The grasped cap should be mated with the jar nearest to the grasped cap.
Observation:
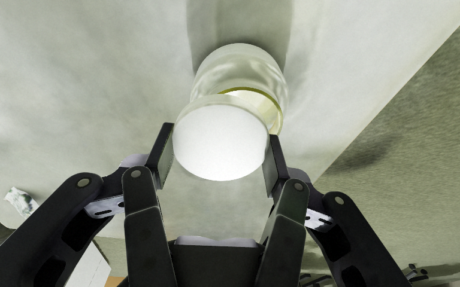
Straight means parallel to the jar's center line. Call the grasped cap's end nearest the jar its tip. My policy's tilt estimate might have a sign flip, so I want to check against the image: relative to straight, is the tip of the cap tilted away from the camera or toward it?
The tip is tilted away from the camera.

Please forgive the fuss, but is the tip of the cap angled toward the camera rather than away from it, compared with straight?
No

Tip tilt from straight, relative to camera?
4.4° away from the camera.

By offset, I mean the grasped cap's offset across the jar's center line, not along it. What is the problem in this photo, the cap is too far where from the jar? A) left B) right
A

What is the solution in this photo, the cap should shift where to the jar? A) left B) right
B

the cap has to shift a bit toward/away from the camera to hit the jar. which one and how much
toward, 4 mm

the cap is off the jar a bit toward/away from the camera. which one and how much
away, 4 mm

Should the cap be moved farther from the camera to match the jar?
No
